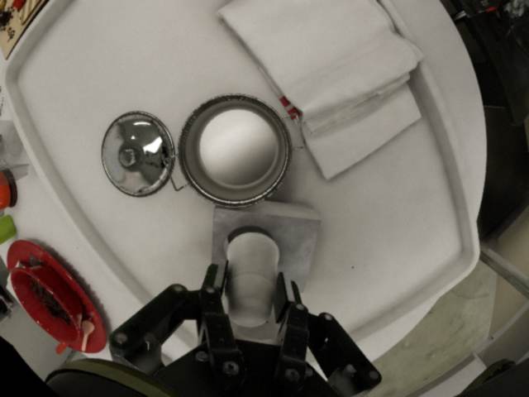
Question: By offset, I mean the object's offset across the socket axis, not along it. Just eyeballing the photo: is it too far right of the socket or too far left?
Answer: It's too far right.

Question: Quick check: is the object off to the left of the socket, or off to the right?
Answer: It's off to the right.

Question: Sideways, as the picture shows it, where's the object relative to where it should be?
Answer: Too far right

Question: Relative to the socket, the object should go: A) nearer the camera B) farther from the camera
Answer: B

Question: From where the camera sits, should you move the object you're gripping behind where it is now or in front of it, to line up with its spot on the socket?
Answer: Behind

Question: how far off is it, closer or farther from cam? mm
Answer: closer, 5 mm

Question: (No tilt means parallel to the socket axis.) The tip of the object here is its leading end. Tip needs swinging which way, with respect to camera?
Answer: Away from the camera.
